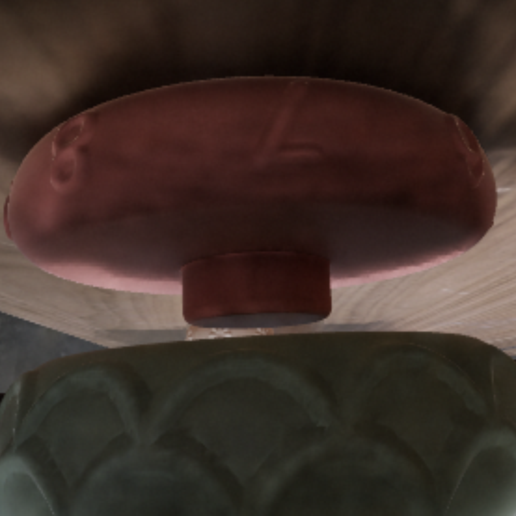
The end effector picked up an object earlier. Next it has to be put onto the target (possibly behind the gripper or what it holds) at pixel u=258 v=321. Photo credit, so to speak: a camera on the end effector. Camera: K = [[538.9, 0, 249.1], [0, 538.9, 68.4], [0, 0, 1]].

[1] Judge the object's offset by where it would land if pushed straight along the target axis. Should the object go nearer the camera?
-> No

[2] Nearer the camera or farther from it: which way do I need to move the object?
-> Farther from it.
